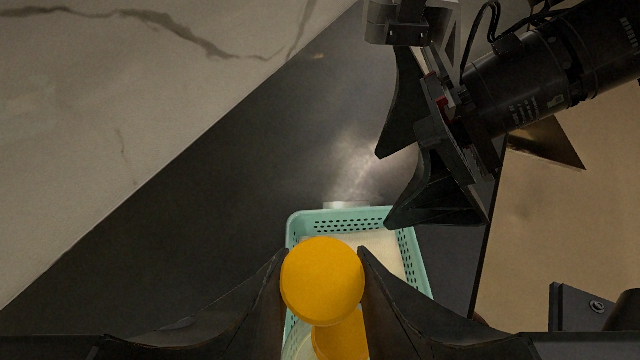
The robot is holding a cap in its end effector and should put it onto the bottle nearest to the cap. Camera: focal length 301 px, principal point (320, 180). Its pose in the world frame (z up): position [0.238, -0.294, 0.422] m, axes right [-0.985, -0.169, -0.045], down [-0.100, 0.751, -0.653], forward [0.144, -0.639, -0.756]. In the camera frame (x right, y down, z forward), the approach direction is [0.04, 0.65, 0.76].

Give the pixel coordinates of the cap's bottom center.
(322, 283)
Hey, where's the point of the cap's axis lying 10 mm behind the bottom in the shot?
(322, 279)
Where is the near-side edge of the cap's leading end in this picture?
(323, 326)
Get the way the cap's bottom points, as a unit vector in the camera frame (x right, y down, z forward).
[0.03, 0.47, 0.88]
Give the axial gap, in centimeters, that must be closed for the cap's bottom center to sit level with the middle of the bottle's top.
Hard to tell when looking along the axis: roughly 1.9 to 3.6 cm. A look from the side would settle it.
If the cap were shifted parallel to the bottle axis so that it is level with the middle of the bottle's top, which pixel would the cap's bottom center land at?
(325, 309)
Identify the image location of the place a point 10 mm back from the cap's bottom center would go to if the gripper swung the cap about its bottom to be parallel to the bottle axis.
(321, 273)
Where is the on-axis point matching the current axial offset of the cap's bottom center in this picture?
(342, 308)
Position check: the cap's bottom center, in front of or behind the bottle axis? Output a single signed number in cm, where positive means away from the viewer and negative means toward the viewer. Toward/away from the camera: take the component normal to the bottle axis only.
1.0
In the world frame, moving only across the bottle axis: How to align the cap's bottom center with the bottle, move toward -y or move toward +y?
+y
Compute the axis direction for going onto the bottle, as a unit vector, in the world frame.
[0.00, 0.00, -1.00]
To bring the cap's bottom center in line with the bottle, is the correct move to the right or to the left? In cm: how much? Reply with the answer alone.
0.8 cm right
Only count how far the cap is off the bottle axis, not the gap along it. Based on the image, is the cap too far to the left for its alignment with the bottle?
Yes
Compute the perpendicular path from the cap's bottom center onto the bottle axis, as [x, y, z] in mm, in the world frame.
[-9.6, 8.7, 0.0]
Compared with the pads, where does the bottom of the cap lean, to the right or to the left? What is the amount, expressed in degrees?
0 degrees
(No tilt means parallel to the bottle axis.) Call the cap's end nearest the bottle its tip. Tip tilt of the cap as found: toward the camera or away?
As found, the tip is tilted 13° away from the camera.
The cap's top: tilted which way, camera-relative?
Toward the camera.
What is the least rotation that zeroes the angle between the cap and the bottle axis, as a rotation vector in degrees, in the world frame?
[13, 3, 0]
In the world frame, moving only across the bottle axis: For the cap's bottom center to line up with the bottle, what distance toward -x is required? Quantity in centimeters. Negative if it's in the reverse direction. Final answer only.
1.0
